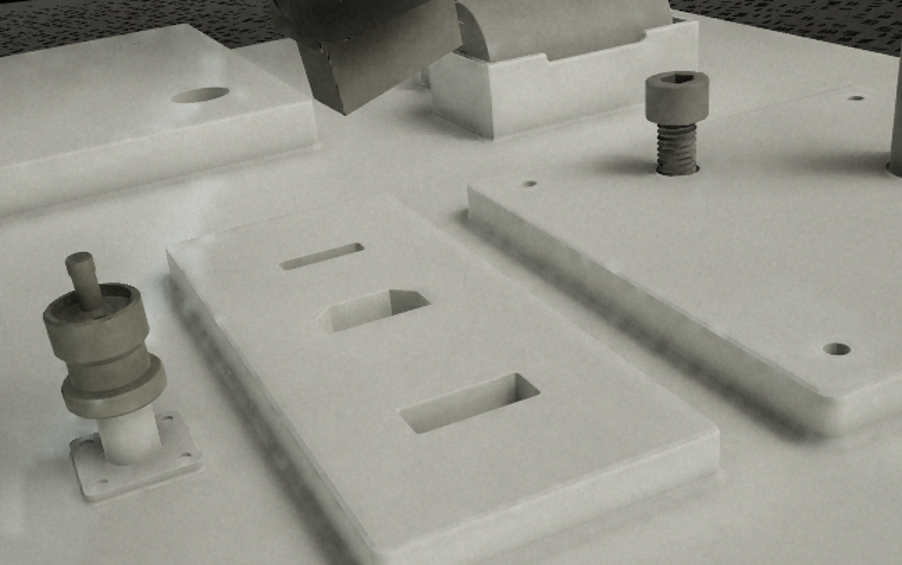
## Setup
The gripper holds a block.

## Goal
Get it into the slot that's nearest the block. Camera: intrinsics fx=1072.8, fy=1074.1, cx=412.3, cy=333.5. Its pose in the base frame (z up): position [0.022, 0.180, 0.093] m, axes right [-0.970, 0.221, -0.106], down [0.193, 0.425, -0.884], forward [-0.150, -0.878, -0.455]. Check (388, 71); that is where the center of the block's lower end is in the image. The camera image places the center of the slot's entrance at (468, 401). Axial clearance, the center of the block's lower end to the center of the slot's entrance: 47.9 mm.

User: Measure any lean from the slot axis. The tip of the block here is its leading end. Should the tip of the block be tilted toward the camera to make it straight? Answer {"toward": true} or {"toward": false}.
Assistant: {"toward": true}
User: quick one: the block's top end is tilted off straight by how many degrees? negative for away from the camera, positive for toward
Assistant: +16°
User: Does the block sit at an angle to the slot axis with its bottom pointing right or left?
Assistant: Right
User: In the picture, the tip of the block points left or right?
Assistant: right
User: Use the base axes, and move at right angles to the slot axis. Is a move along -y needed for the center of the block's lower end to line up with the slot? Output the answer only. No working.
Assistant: No
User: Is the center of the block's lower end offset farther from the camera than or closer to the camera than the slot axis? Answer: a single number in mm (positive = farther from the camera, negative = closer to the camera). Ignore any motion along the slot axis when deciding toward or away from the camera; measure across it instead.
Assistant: -0.3
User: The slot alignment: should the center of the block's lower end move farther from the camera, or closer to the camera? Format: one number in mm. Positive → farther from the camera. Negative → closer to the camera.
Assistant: 0.3
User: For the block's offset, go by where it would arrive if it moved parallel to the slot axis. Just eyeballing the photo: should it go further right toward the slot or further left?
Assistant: It should go further right.
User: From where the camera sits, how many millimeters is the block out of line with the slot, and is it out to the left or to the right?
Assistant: 5.9 mm, to the left
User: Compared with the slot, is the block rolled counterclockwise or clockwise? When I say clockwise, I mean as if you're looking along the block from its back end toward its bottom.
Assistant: Counterclockwise
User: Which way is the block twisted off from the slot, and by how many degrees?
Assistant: Counterclockwise, 12°
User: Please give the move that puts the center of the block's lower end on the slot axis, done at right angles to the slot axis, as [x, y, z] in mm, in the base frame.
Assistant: [-5.8, 0.8, 0.0]
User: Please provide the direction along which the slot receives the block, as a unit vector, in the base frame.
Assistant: [0.00, 0.00, -1.00]
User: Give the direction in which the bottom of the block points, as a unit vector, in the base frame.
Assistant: [-0.16, -0.25, -0.95]
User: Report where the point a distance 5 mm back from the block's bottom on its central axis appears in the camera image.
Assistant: (379, 34)
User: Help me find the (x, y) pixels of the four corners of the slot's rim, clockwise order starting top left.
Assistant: (395, 409), (516, 370), (541, 392), (417, 434)
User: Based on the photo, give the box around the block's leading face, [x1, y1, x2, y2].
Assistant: [313, 29, 463, 116]
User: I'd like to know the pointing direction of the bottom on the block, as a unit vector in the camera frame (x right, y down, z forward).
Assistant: [0.20, 0.70, 0.68]
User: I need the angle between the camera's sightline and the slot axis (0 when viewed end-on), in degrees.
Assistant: 59°
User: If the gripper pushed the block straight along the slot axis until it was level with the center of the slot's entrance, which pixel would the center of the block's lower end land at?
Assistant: (427, 406)
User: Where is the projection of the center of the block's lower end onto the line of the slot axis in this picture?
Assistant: (436, 65)
